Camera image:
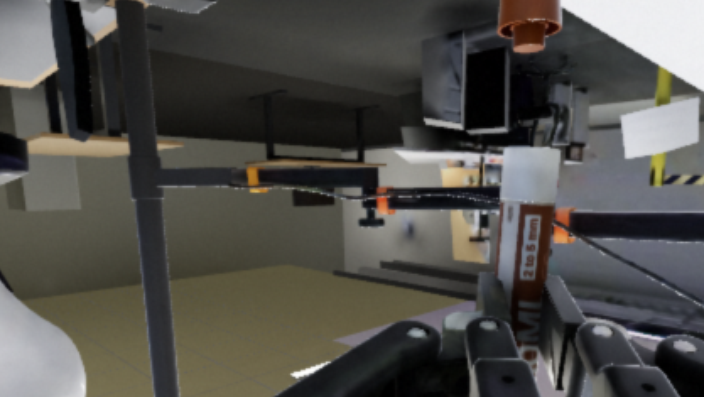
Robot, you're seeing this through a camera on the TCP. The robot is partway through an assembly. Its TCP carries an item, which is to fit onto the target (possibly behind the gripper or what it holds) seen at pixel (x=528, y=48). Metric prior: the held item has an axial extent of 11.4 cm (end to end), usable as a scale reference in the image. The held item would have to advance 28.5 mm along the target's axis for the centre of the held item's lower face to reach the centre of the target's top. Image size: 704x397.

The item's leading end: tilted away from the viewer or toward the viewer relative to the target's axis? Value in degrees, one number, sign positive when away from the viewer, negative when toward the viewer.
-1
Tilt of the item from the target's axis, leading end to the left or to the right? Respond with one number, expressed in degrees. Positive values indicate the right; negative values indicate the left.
4
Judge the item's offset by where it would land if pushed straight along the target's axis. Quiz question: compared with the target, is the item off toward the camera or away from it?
Away from it
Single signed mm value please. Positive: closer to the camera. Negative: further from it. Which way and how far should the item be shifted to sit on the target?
7
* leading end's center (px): x=532, y=148
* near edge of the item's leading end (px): x=532, y=146
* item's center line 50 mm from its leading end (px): x=518, y=299
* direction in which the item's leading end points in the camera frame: [0.05, -0.98, -0.19]
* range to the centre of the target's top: 16.3 cm
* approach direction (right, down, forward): [-0.01, -0.99, -0.16]
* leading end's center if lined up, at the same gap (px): x=525, y=146
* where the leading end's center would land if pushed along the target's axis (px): x=534, y=54
